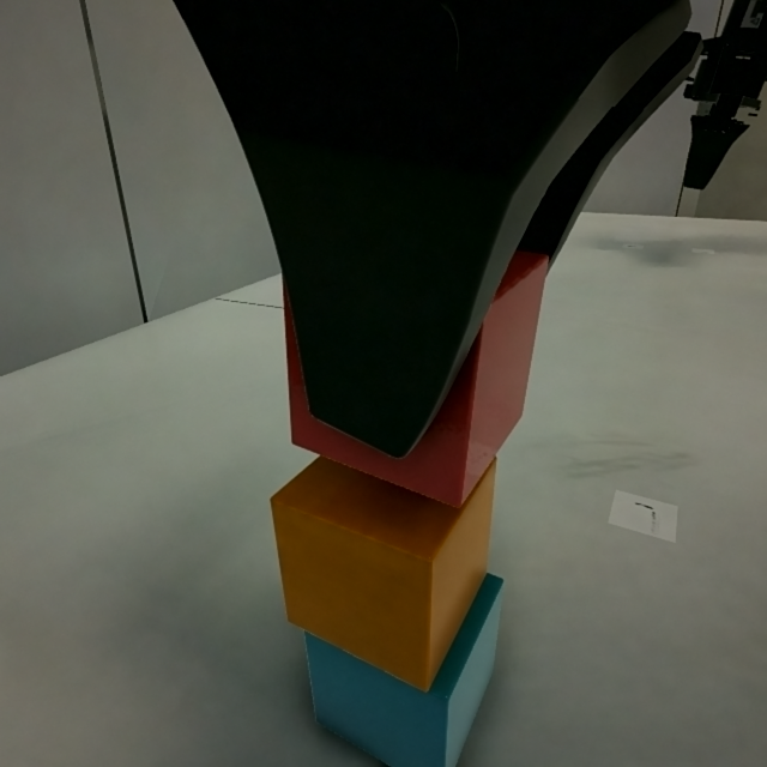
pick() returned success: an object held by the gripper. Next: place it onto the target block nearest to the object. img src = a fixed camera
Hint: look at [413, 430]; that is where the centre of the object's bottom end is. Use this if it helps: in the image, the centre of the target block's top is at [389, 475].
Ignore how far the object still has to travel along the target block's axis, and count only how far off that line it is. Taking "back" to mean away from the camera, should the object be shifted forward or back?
forward
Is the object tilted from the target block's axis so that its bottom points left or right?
left
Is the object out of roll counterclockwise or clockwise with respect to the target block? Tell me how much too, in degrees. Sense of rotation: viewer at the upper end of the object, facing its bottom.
clockwise, 1°
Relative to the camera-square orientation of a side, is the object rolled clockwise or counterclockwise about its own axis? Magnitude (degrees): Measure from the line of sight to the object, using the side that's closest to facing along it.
clockwise, 25°
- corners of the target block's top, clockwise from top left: [266, 498], [360, 417], [499, 454], [432, 561]
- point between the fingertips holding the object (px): [408, 380]
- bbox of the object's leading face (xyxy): [289, 377, 522, 511]
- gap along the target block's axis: 10.1 mm
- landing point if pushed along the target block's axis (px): [412, 466]
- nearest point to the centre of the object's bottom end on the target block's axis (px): [388, 438]
